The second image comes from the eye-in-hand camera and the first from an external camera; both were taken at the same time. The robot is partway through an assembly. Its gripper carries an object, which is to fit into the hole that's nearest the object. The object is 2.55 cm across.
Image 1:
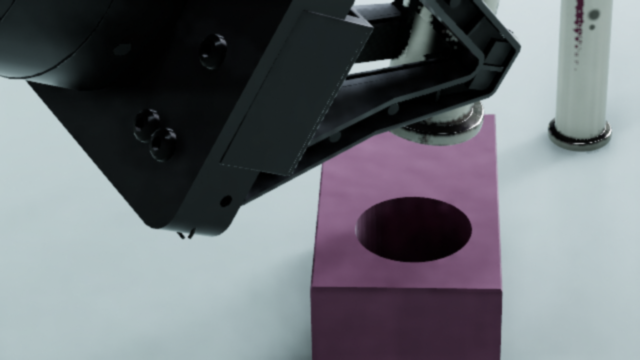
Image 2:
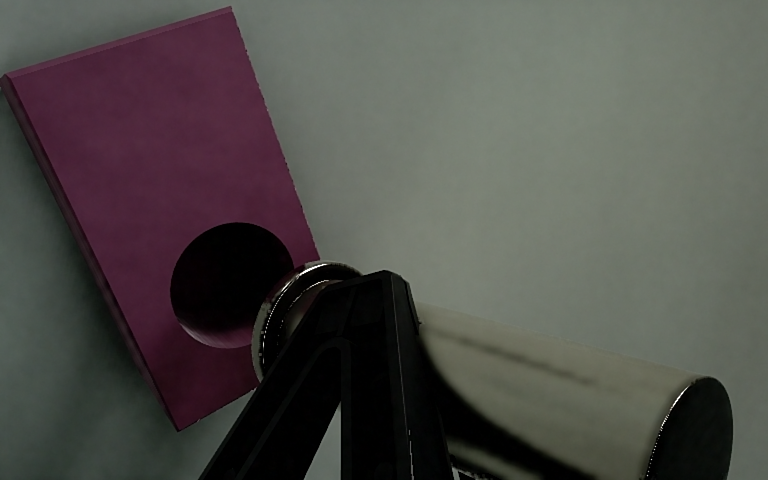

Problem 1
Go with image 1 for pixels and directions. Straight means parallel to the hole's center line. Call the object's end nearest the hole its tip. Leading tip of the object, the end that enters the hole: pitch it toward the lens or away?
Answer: Toward the lens

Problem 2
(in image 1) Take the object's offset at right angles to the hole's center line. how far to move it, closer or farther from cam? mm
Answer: farther, 2.5 mm

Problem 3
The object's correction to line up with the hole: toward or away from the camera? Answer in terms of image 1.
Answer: Away

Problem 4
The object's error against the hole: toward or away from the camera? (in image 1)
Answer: Toward

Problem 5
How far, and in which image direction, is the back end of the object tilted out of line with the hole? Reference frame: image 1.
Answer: 10.8° to the right

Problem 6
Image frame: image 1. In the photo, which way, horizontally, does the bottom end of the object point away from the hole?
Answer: Left

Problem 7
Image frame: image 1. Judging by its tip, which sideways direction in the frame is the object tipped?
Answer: Left

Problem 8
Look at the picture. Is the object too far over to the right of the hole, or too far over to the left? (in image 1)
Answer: right

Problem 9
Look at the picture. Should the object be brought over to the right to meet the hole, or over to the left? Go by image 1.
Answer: left
